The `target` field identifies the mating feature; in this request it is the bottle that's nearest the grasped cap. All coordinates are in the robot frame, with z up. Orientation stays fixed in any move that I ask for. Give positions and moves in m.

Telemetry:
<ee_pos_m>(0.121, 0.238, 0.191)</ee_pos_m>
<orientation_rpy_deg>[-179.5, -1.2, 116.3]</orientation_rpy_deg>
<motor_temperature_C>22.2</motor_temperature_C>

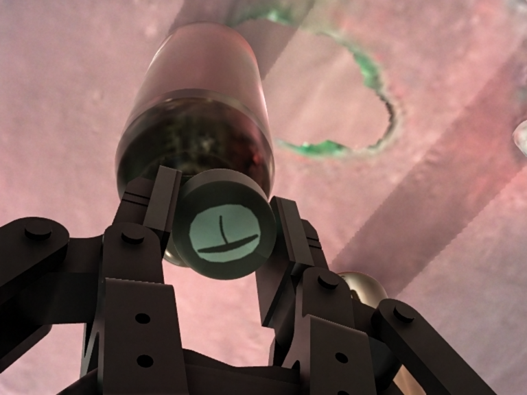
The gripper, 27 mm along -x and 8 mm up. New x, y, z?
(0.094, 0.238, 0.199)
